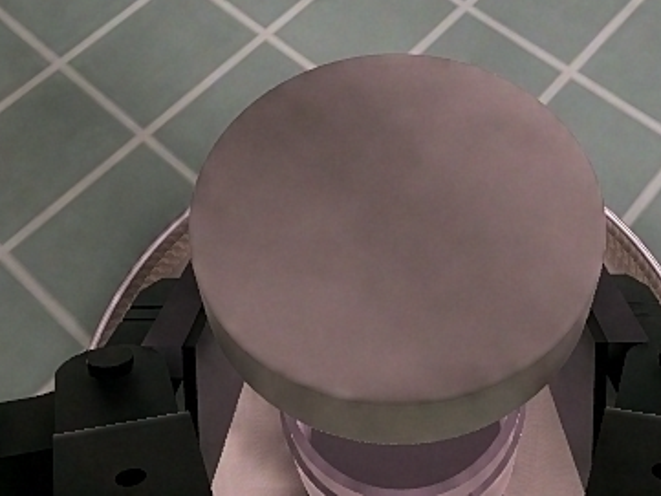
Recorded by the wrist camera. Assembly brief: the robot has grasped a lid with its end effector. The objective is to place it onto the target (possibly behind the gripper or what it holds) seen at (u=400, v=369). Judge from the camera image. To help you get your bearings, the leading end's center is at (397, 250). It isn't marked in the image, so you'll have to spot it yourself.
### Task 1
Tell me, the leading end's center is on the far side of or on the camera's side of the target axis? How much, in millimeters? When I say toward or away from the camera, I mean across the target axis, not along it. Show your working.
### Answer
Leading end at (397, 250), target at (400, 369)
Gap along the axis ≈ 56.8 mm
Pushed straight on, it lands at (403, 393)
Its miss has a component of 24.0 px towards the camera
Scale that way ≈ 5.44 px/mm
Offset = 24.0 / 5.44 = 4.4 mm
=> Camera's side, 4.4 mm

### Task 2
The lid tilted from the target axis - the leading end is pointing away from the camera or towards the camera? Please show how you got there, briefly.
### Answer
If it were straight, the lid would be seen about 27° from end-on
It's seen about 32° from end-on
Its top leans 32 - 27 = 5° away from the camera, so its leading end points towards the camera
=> Towards

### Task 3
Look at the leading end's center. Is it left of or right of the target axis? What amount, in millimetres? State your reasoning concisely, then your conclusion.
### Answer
Leading end at (397, 250), target at (400, 369)
Gap along the axis ≈ 56.8 mm
Pushed straight on, it lands at (403, 393)
Its miss has a component of 1.1 px right
Scale that way ≈ 5.48 px/mm
Offset = 1.1 / 5.48 = 0.2 mm
=> Right, 0.2 mm

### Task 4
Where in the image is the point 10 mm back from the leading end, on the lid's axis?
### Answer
(396, 208)

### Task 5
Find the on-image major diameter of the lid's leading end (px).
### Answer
393 px

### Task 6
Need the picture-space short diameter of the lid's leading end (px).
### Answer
341 px

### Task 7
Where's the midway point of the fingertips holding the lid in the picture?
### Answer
(394, 315)

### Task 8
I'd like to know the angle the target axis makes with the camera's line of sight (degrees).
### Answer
20°

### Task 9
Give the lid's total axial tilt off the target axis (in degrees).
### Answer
6°
